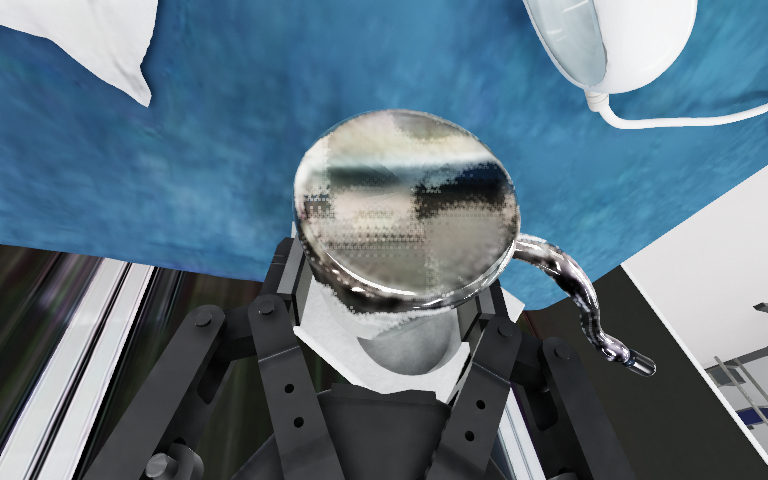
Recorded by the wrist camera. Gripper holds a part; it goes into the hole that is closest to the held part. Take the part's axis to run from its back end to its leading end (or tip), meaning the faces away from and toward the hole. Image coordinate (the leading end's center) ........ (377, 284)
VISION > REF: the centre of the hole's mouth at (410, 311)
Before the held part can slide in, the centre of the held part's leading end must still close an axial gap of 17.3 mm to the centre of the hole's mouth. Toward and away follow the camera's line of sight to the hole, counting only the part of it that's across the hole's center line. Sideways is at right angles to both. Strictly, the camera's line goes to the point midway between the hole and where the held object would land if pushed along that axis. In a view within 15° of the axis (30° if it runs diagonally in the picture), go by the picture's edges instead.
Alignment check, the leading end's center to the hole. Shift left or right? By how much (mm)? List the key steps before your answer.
Leading end at (377, 284), hole at (410, 311)
Gap along the axis ≈ 17.3 mm
Pushed straight in, it lands at (373, 294)
Its miss has a component of 40.3 px left
Scale that way ≈ 1.75 px/mm
Offset = 40.3 / 1.75 = 23.0 mm
Answer: right, 23.0 mm
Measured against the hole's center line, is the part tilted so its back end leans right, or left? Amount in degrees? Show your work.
Leading end at (377, 284)
50 mm back along its center line: (391, 244)
If it were straight, that would be at (391, 244)
The difference has a component of 0.8 px left
At about 2.51 px/mm, that's 0.8 / 2.51 = 0.3 mm
Its back end leans asin(0.3 / 50) = 0° that way
Answer: 0°
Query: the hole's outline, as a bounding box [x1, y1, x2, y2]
[351, 257, 466, 375]
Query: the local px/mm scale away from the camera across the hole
1.7
